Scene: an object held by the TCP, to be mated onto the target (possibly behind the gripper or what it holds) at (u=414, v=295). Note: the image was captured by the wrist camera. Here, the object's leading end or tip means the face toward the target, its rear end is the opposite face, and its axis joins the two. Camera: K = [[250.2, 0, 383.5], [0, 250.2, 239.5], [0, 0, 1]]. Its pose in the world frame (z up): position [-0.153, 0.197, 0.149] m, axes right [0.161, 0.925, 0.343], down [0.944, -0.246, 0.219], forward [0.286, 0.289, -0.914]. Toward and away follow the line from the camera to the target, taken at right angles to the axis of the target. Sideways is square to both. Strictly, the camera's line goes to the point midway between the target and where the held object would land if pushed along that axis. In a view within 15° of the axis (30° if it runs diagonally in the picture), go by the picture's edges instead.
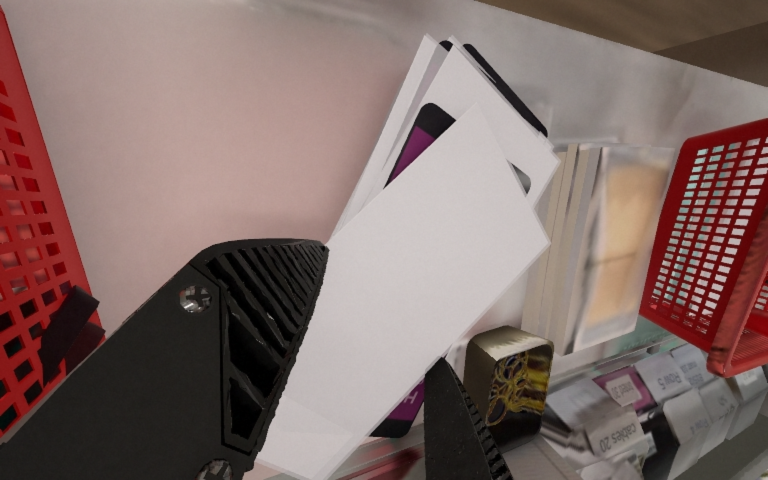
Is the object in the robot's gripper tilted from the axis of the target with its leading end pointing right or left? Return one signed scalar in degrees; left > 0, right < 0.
-1
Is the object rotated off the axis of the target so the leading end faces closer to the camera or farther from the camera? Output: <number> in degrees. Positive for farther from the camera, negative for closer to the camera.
-1
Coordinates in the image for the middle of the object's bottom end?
[390, 309]
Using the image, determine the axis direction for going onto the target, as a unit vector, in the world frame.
[0.00, 0.00, -1.00]
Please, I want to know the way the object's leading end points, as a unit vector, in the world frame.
[-0.02, 0.01, -1.00]
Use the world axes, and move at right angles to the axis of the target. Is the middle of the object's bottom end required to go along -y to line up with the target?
No
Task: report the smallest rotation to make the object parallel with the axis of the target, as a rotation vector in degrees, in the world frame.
[0, -1, 0]
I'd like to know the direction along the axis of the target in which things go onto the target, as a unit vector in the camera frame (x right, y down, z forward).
[-0.34, -0.22, 0.91]
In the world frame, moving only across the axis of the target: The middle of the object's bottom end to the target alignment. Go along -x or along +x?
-x
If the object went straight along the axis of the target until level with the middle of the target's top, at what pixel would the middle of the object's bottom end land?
[388, 306]
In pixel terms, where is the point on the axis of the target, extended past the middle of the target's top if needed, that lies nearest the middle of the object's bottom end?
[417, 297]
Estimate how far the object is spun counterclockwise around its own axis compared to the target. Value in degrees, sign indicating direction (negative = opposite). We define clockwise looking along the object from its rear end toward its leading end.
-22
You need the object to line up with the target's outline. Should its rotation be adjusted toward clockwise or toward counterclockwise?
It should be adjusted toward counterclockwise.
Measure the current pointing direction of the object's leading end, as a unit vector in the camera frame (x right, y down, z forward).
[-0.34, -0.24, 0.91]
